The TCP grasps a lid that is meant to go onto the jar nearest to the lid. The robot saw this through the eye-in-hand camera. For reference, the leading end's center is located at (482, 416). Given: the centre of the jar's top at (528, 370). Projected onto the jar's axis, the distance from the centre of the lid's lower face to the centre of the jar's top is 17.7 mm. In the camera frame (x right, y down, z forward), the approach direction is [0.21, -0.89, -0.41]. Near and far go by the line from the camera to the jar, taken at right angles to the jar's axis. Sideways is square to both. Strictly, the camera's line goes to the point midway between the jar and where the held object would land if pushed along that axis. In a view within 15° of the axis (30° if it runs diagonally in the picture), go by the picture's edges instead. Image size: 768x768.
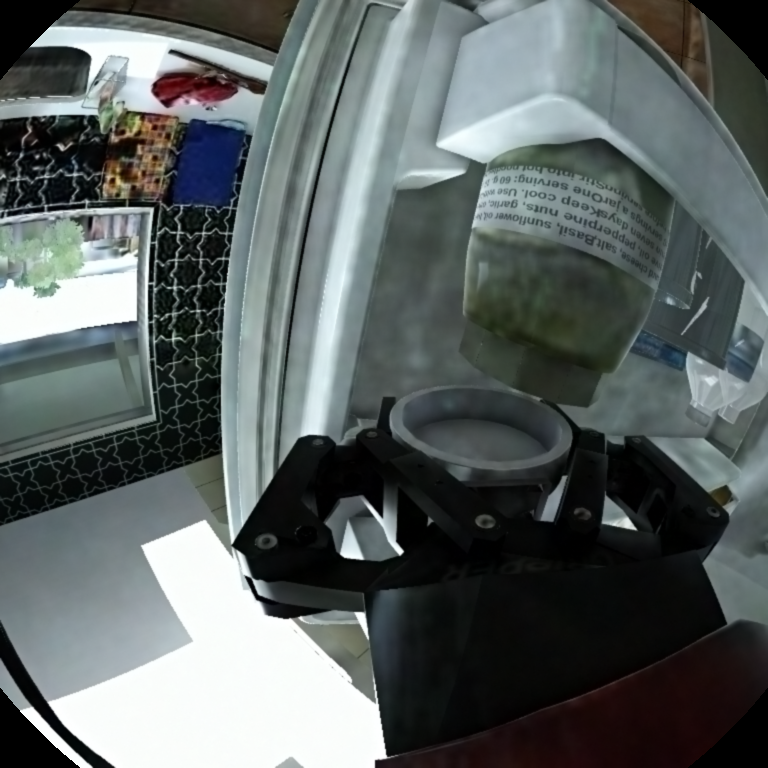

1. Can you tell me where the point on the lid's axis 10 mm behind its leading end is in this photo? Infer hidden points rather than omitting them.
(479, 438)
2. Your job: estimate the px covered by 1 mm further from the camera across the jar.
0.6
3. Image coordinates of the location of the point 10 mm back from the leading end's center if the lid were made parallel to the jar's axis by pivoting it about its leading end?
(474, 437)
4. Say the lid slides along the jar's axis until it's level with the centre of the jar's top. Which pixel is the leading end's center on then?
(497, 377)
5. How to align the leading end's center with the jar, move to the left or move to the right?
Right
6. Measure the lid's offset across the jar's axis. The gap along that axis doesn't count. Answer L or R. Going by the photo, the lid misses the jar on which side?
L
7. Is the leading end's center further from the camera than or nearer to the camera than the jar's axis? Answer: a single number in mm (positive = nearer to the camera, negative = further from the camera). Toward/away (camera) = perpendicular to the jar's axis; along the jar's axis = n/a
+27
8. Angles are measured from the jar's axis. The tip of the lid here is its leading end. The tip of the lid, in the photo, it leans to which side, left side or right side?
left
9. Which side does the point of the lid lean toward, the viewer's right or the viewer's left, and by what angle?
The viewer's left, 12°
